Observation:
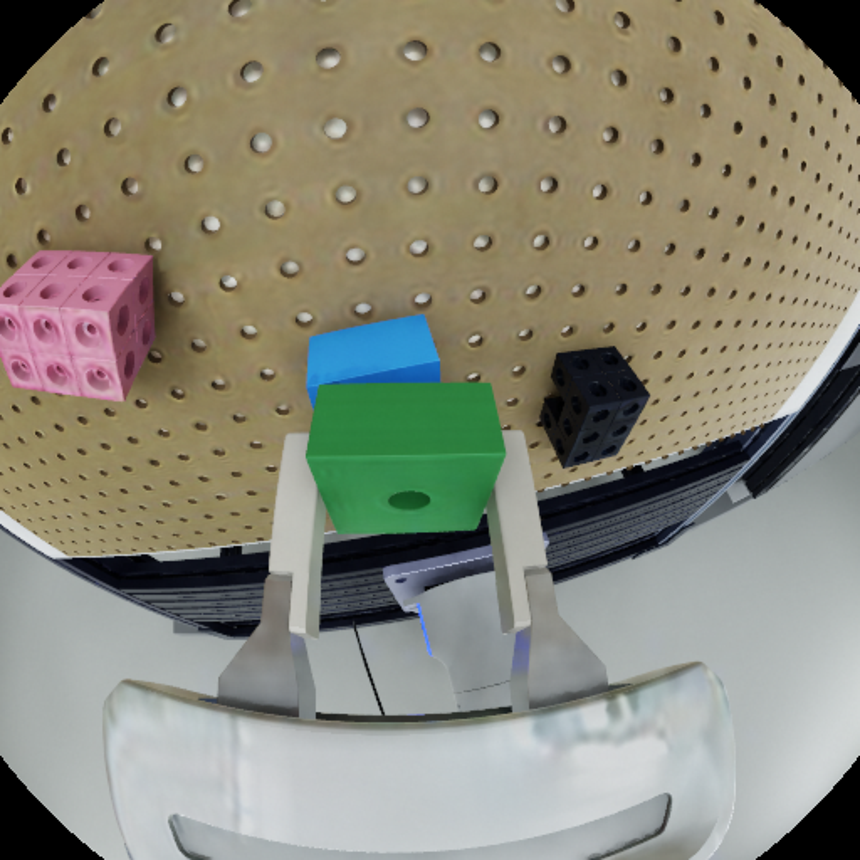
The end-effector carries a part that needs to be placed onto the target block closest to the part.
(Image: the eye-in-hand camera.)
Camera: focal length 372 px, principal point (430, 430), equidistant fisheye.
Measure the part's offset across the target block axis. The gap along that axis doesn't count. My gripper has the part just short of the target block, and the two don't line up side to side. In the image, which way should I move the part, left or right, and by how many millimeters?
Left, 9.9 mm
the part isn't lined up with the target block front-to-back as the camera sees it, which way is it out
forward, toward the camera
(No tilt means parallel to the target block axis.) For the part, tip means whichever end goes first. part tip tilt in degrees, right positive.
8
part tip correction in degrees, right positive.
-8
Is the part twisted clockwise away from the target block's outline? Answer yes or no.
Yes
